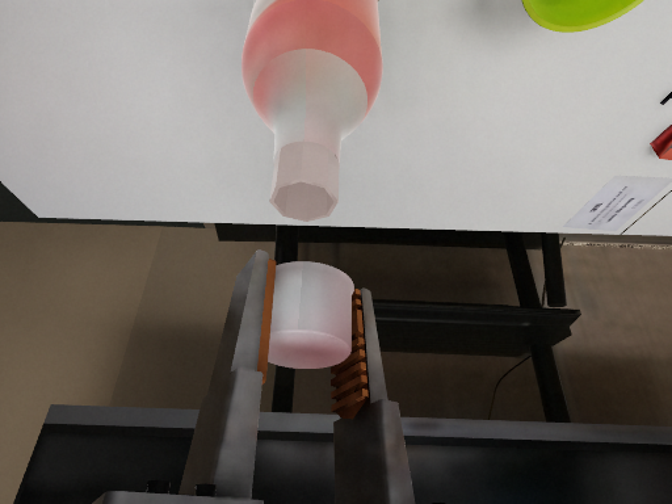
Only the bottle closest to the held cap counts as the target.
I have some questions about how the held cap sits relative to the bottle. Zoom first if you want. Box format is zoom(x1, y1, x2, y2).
zoom(110, 120, 380, 390)
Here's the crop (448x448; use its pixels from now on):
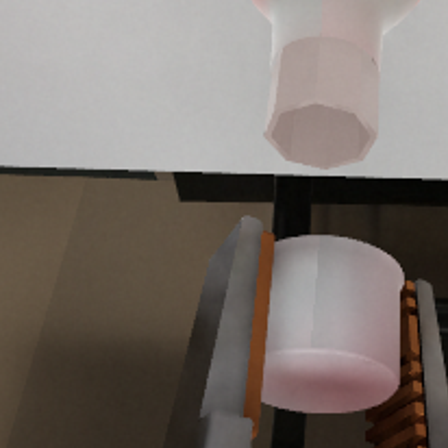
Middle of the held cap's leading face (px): x=325, y=279
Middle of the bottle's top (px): x=320, y=136
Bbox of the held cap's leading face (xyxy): [245, 235, 403, 315]
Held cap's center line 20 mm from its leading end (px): x=318, y=374
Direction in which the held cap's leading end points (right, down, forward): [0.02, -0.81, 0.58]
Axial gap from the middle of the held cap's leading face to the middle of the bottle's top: 30.4 mm
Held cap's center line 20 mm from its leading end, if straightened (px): x=318, y=377
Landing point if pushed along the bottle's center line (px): x=333, y=156
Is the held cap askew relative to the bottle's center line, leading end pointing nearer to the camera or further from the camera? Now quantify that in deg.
Further, 5 deg
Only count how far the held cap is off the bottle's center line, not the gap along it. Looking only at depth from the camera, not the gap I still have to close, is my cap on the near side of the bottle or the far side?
It's on the far side.
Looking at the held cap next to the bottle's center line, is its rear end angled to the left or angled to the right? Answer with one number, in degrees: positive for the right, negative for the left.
0
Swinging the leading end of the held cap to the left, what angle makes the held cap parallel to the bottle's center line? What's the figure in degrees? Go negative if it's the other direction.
0
